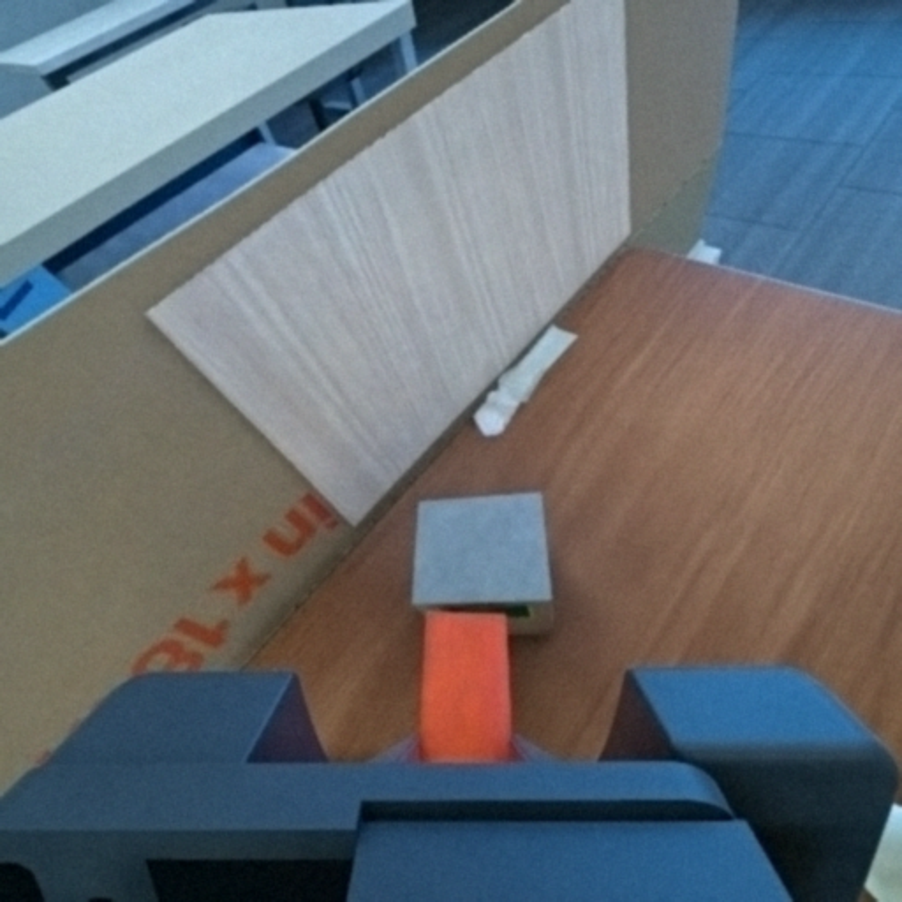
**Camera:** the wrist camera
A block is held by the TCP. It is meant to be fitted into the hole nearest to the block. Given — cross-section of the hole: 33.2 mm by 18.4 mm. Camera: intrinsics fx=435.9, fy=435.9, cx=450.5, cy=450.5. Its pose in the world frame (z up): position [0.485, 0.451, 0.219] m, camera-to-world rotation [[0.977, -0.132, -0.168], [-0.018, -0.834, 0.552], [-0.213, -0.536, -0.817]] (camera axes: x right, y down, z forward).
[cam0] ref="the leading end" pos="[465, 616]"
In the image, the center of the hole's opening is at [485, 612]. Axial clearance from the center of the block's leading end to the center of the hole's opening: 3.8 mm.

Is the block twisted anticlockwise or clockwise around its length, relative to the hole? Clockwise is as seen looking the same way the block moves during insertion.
clockwise
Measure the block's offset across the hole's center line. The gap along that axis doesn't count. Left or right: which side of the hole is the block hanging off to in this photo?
left
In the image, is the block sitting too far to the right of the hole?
No
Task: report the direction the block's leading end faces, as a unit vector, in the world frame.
[0.04, 1.00, -0.01]
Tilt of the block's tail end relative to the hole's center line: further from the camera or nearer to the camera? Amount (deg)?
1° nearer
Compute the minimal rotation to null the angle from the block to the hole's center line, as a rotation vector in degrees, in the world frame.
[1, 0, 0]
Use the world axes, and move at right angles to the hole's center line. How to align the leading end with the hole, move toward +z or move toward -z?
-z
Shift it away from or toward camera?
Away
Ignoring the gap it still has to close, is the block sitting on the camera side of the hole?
Yes
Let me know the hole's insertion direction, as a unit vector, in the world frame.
[0.04, 1.00, 0.00]
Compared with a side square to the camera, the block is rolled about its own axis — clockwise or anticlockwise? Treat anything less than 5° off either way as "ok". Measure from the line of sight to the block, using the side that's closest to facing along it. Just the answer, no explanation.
ok
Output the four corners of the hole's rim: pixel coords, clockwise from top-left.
[438, 608], [527, 605], [530, 617], [449, 619]
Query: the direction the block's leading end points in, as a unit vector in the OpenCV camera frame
[0.02, -0.83, 0.55]
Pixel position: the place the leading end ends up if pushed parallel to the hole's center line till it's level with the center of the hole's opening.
[465, 606]
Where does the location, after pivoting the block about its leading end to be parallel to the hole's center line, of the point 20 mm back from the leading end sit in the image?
[465, 678]
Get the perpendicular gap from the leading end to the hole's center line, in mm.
13
